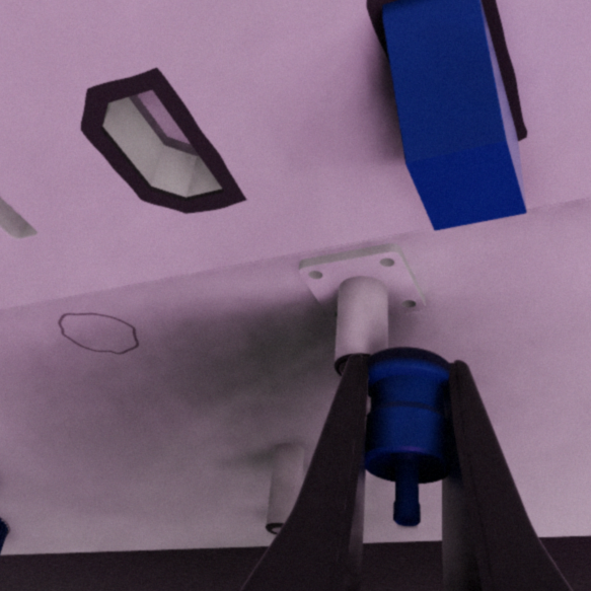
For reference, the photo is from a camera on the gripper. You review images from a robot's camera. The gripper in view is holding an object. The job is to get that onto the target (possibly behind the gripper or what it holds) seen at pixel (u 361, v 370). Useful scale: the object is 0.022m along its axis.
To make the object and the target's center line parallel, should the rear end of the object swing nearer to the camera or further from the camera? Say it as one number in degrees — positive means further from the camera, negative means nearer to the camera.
-0.3
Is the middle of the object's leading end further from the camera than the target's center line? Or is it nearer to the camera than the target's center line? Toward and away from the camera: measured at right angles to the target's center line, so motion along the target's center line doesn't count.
nearer
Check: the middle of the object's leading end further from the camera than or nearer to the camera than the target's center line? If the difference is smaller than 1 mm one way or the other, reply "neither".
nearer
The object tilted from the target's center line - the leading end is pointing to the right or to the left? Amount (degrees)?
right, 1.6 degrees
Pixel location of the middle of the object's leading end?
[407, 368]
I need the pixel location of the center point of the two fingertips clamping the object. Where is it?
[410, 386]
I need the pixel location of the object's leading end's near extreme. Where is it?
[408, 345]
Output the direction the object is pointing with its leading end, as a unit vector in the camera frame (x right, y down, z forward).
[0.11, -0.72, 0.68]
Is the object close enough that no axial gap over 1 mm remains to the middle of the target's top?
yes
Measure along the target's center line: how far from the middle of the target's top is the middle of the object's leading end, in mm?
0.5 mm
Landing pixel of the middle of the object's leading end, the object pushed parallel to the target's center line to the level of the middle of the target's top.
[407, 365]
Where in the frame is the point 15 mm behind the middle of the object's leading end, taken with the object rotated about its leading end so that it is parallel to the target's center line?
[410, 470]
